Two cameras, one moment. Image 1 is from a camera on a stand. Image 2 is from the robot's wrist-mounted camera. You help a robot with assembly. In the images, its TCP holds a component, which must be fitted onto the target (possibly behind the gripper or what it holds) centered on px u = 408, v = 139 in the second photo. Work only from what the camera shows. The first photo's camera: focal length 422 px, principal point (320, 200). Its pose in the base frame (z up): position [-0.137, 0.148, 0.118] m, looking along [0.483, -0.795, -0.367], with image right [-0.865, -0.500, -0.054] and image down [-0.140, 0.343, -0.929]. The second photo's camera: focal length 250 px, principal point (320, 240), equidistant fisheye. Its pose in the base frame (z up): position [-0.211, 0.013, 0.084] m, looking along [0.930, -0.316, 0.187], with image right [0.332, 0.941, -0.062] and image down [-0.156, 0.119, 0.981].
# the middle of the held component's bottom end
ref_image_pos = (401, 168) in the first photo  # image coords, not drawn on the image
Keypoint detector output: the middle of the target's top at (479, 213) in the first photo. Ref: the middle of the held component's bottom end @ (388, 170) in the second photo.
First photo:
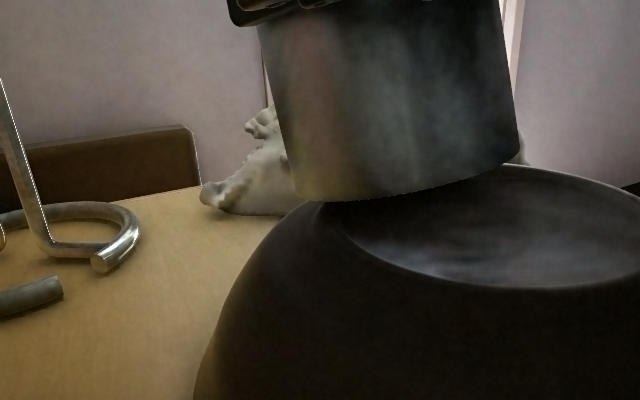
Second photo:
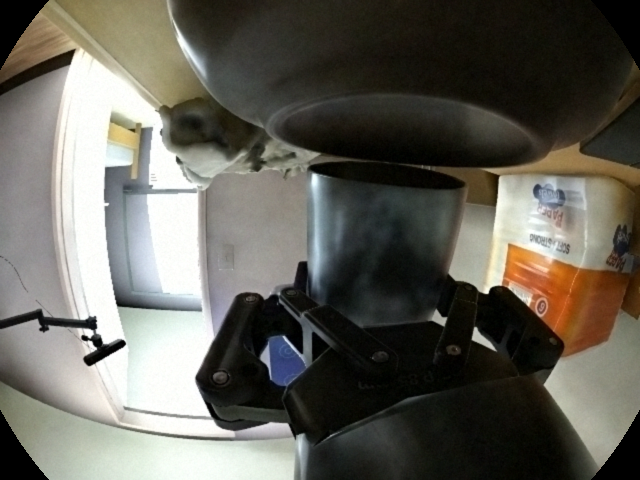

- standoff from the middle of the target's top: 9.5 mm

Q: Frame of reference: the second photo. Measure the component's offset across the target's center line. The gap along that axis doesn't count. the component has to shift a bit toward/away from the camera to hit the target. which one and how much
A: toward, 30.7 mm

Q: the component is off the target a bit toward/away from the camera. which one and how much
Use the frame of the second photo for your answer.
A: away, 30.7 mm
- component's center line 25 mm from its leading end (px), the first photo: (388, 101)
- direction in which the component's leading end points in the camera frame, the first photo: [0.23, 0.95, 0.21]
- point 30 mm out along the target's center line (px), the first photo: (488, 122)

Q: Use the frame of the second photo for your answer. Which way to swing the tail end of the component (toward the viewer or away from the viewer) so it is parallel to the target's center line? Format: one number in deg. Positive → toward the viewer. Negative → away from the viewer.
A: 13.4
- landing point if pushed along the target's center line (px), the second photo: (389, 152)
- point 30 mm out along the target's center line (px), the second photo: (403, 217)

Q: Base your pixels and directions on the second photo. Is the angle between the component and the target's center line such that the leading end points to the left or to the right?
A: right

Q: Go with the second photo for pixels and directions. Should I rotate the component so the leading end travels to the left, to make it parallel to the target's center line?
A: yes
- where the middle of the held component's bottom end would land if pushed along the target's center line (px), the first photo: (401, 192)
